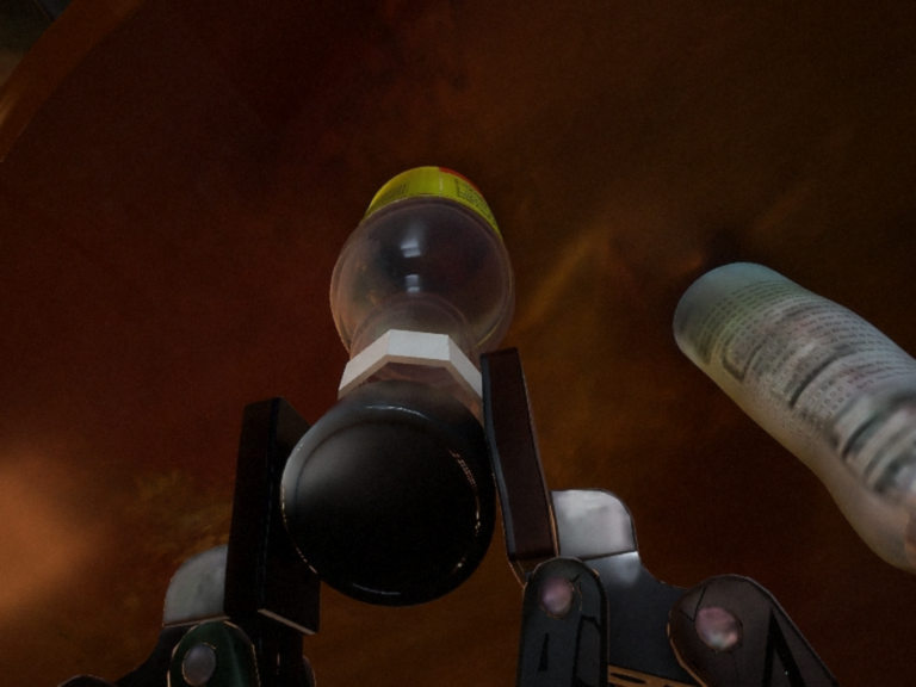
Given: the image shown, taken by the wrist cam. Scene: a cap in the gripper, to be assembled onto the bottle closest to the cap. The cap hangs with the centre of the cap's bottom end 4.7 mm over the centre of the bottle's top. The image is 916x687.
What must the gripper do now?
Tilt the cap's tail end 7° right and 9° farther from the camera, pivoting on its leading end. Shift the cap 6.7 mm closer to the camera. Then slide it straight on.

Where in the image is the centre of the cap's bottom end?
(401, 469)

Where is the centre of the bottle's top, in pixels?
(409, 425)

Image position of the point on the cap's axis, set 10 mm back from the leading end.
(393, 491)

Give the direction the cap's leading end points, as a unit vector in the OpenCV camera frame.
[0.07, -0.20, 0.98]

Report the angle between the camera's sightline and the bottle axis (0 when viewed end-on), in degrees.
28

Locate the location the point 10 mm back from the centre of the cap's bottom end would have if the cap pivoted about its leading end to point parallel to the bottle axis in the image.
(399, 499)

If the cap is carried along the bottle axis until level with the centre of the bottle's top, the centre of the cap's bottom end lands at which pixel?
(403, 456)
